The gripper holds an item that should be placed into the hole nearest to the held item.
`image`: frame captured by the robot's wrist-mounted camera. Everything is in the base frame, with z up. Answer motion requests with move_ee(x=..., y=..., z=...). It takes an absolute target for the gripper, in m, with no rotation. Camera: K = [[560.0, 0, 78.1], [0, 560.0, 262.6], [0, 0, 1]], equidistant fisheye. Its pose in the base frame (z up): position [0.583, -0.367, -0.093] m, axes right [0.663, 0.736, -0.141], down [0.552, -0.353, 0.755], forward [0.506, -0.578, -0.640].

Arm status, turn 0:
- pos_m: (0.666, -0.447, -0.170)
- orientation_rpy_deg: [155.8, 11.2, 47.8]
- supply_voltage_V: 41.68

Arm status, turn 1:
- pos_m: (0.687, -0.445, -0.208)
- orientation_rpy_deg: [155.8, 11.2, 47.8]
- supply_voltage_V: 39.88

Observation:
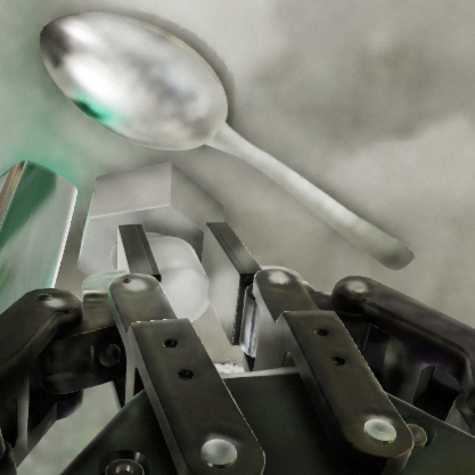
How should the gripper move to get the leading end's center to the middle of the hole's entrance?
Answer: move_ee(x=0.685, y=-0.450, z=-0.212)

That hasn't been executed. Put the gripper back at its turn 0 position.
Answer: move_ee(x=0.666, y=-0.447, z=-0.170)

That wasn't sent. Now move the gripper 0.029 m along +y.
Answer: move_ee(x=0.687, y=-0.416, z=-0.208)
